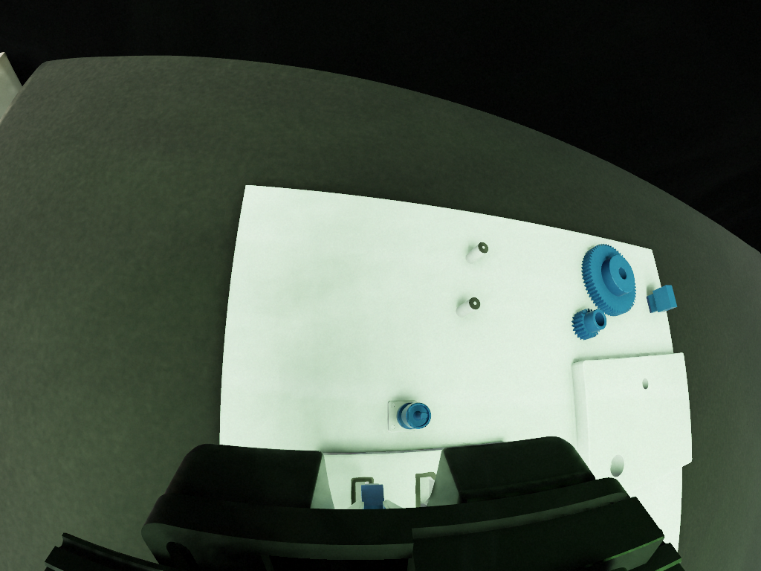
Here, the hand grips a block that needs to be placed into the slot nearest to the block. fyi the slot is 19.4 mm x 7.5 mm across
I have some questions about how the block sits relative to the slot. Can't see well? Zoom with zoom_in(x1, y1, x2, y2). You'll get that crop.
zoom_in(330, 450, 430, 550)
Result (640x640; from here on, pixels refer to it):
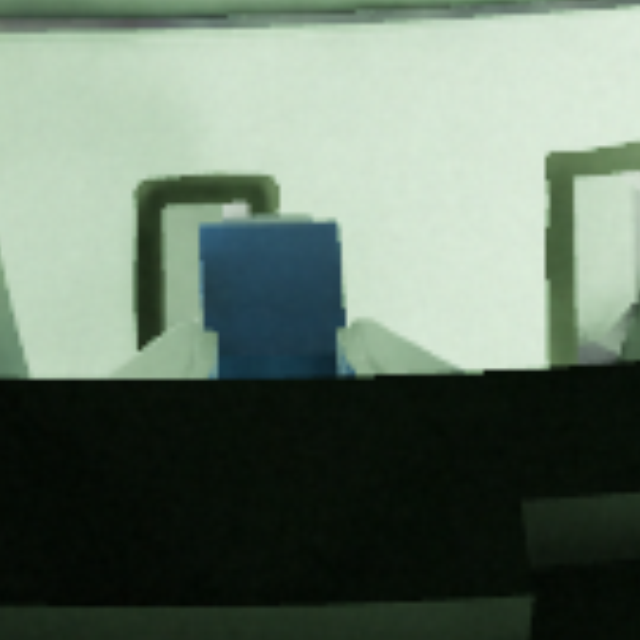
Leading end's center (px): (270, 333)
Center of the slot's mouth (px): (208, 313)
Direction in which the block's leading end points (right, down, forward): [-0.04, 0.33, 0.94]
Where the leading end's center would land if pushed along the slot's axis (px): (201, 270)
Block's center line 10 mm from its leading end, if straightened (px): (304, 364)

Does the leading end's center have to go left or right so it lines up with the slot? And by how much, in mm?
Right, 1 mm

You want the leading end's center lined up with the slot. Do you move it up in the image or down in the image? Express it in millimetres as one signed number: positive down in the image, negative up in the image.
4

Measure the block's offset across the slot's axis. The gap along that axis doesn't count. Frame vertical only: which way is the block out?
Toward the top

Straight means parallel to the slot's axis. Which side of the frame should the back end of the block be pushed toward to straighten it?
Right

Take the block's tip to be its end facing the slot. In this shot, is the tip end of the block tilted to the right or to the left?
It's tilted to the right.
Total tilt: 12°
